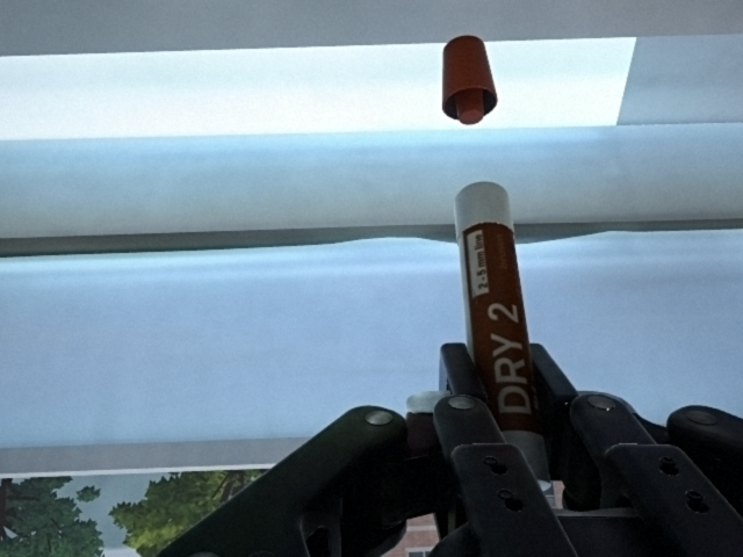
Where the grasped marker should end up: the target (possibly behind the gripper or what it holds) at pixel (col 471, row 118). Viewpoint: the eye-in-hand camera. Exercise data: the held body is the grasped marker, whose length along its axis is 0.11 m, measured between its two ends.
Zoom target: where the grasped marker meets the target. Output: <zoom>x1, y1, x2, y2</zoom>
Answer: <zoom>320, 60, 590, 330</zoom>
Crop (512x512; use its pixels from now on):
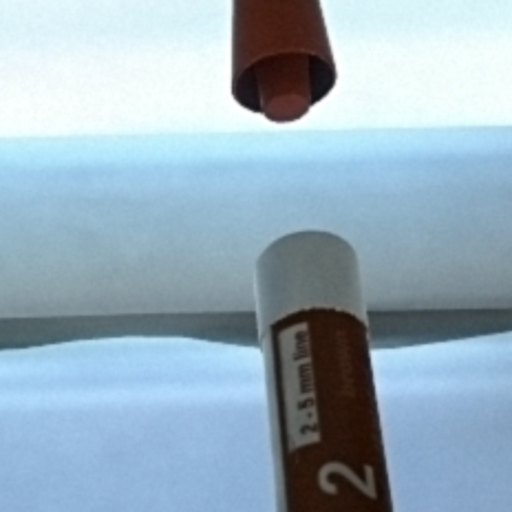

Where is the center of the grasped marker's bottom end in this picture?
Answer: x=305, y=263

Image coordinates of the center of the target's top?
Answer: x=286, y=109

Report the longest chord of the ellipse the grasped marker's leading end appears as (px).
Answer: 105 px

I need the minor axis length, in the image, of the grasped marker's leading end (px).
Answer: 68 px

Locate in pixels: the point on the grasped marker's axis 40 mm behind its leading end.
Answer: x=329, y=463

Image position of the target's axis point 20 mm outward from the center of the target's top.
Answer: x=298, y=208

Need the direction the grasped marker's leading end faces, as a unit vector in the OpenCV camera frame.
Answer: [0.01, -0.83, 0.55]

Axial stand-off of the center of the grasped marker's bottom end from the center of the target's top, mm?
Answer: 28.8 mm

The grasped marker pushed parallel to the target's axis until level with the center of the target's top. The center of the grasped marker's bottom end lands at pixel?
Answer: x=288, y=121

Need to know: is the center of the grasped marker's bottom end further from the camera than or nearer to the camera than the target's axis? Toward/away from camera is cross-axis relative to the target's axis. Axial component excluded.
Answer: Further

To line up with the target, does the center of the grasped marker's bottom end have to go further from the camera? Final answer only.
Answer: No

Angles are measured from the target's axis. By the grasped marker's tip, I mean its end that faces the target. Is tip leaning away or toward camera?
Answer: away
